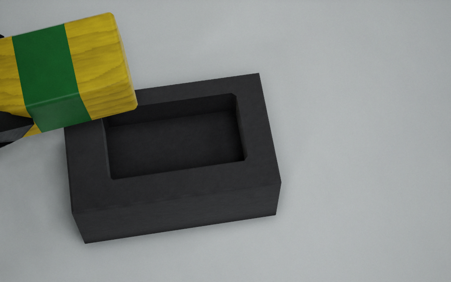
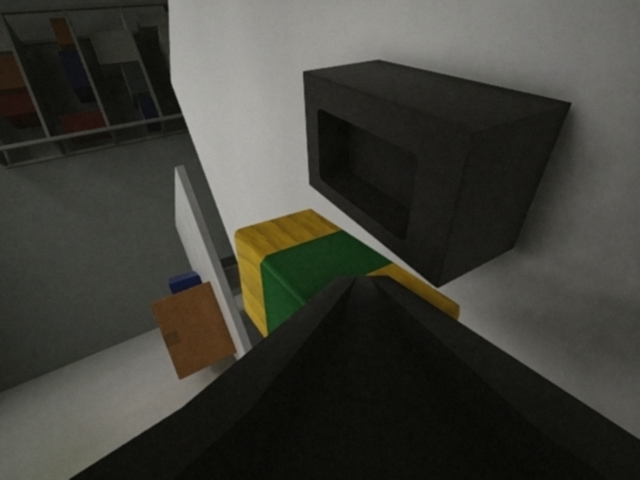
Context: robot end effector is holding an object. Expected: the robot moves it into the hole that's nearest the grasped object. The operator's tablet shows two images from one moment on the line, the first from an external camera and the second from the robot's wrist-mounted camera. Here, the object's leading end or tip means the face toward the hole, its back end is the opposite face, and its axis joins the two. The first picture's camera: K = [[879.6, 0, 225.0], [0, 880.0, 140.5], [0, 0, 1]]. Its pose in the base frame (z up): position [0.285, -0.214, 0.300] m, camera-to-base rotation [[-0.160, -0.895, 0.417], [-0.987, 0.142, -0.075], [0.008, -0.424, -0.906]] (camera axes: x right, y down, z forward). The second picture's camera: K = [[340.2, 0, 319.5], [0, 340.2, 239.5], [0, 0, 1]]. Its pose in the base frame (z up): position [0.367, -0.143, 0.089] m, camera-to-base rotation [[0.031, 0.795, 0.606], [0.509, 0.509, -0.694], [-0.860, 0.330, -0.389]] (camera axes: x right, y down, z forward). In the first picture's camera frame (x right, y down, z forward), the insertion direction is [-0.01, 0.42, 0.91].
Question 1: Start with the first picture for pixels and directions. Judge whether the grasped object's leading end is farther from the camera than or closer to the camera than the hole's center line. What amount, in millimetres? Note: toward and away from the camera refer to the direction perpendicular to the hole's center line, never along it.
farther, 13.3 mm
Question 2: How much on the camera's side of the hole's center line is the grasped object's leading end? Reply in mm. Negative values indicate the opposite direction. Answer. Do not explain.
-13.3
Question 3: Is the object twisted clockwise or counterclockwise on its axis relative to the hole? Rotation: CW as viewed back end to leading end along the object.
counterclockwise
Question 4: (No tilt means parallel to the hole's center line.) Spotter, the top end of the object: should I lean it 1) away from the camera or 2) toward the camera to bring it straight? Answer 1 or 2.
1
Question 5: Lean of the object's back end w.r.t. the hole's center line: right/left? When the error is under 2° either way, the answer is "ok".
left
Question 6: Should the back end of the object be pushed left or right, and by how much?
Right, 4°
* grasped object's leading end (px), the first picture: (60, 92)
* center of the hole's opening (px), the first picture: (173, 135)
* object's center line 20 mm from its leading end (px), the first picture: (46, 66)
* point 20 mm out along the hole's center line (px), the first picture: (170, 108)
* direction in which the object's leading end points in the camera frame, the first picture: [0.03, 0.33, 0.94]
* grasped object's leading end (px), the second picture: (367, 289)
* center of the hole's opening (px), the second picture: (357, 170)
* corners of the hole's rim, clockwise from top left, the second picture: (317, 107), (419, 155), (405, 243), (319, 178)
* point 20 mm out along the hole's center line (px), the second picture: (299, 187)
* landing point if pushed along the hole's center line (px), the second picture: (435, 257)
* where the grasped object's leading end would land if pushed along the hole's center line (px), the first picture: (70, 121)
